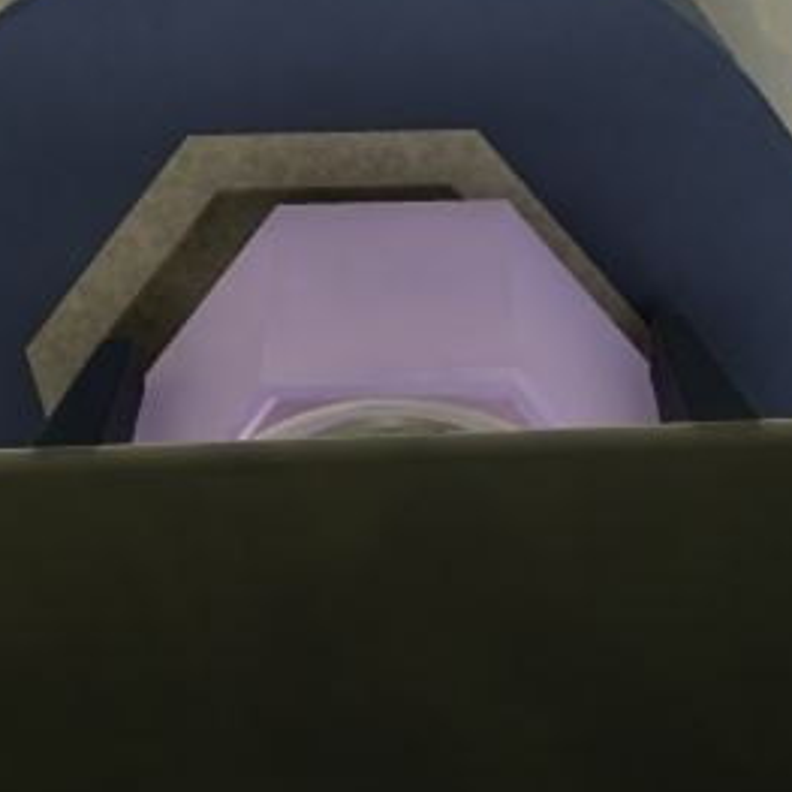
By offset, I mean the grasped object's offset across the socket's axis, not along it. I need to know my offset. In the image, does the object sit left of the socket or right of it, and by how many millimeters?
Right of it, 6 mm
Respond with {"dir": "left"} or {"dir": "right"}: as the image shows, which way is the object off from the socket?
{"dir": "right"}
